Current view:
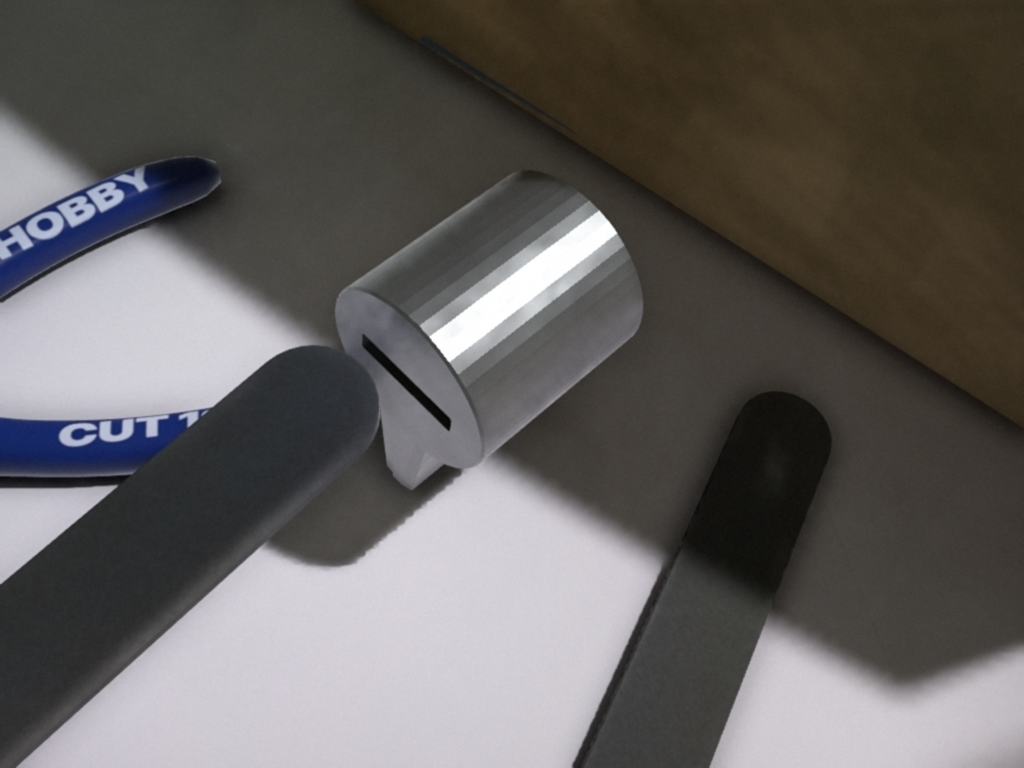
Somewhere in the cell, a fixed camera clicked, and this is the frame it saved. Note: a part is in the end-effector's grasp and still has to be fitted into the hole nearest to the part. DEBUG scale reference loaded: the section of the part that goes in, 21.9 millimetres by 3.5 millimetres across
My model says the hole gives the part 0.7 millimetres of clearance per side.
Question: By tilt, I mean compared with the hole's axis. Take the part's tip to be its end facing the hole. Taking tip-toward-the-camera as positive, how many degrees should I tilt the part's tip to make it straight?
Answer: -6.7 degrees
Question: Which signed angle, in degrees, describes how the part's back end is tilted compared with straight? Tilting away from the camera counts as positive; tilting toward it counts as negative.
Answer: +6.7°
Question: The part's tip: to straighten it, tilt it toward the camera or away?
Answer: Away, by 6.7°.
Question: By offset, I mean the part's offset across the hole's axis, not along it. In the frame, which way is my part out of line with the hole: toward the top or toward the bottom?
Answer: top
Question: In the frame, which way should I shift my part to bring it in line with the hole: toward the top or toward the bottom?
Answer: bottom
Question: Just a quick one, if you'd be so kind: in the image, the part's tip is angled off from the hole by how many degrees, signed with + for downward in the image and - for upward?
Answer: -4.3°
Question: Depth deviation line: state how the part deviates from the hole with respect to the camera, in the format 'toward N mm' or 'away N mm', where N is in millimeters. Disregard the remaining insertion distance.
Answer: toward 9.0 mm
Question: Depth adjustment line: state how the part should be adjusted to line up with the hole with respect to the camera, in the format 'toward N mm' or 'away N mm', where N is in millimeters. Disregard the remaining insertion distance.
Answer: away 9.0 mm
